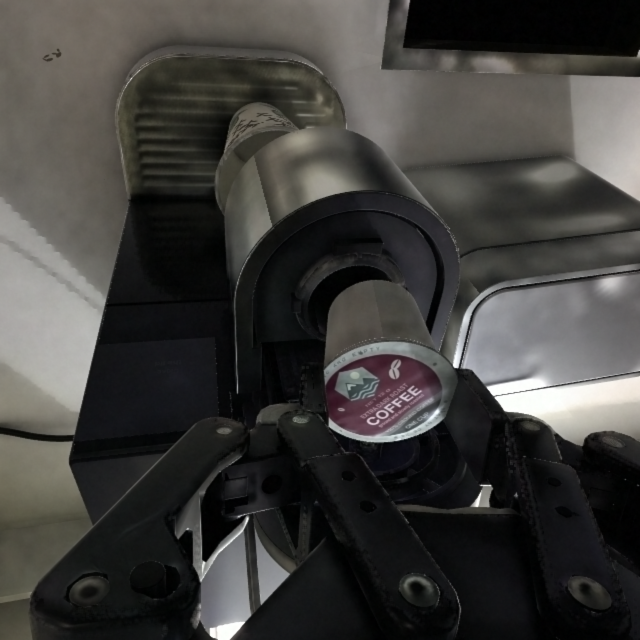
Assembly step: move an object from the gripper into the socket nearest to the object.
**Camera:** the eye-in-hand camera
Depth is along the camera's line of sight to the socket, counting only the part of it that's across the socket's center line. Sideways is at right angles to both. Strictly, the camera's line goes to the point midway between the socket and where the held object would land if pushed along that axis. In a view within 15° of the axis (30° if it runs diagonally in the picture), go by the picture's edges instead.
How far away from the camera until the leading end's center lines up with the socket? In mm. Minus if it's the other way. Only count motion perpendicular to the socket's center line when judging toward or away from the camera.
21.8
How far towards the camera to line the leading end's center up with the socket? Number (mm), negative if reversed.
-21.8
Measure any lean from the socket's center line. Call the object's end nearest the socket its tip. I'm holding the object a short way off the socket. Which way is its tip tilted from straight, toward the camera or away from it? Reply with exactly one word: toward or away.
away
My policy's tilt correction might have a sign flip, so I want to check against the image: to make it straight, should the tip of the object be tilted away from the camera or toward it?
The tip should be tilted toward the camera.
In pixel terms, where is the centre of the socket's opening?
(352, 304)
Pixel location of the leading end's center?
(372, 316)
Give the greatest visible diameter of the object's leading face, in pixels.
90
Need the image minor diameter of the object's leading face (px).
71
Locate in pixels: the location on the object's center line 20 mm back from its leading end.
(377, 348)
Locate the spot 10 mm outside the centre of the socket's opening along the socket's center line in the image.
(357, 316)
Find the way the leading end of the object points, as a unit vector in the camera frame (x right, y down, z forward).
[-0.01, -0.62, 0.79]
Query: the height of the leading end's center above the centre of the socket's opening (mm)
38.4
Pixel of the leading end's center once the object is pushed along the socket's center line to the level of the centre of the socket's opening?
(350, 267)
